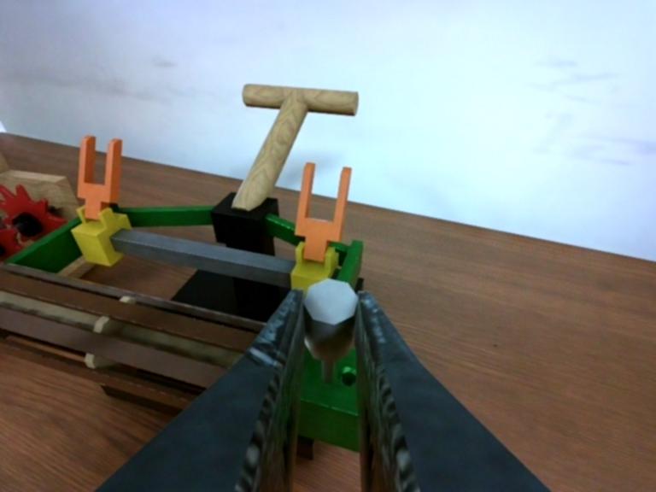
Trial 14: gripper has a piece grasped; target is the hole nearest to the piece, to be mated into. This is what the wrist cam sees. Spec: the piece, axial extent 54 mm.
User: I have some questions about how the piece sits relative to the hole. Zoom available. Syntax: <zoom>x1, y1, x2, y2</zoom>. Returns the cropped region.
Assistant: <zoom>240, 290, 360, 410</zoom>
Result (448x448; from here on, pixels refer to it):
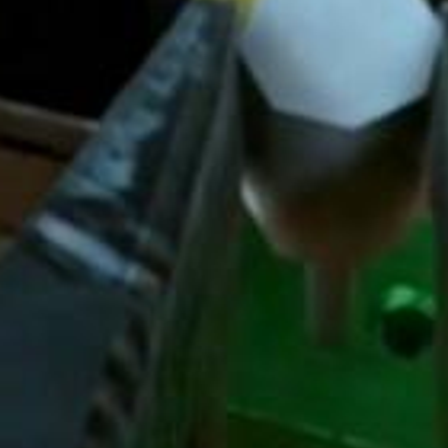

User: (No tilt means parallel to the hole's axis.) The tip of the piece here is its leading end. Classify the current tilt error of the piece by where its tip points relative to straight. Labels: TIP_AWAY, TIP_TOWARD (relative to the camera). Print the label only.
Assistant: TIP_AWAY

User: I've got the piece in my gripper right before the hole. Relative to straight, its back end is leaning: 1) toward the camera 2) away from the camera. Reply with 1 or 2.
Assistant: 1

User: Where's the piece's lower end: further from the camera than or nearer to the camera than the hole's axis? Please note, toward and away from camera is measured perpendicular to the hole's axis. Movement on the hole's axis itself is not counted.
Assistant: nearer

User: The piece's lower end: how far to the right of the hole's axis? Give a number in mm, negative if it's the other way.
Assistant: -7.8

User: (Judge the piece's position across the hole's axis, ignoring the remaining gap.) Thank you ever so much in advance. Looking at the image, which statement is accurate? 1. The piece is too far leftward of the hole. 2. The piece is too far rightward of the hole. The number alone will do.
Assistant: 1

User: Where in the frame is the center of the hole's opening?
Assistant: [405, 322]

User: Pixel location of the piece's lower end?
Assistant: [328, 345]

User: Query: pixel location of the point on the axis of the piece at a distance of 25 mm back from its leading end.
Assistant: [332, 228]

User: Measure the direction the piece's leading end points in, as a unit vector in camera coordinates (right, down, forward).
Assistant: [-0.02, 0.69, 0.72]

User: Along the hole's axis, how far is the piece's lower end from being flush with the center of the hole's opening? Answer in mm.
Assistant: 1.5 mm

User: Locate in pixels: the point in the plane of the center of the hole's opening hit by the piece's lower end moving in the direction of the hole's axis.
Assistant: [327, 354]

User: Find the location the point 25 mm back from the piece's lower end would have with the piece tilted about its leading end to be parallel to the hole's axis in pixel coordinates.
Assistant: [330, 184]
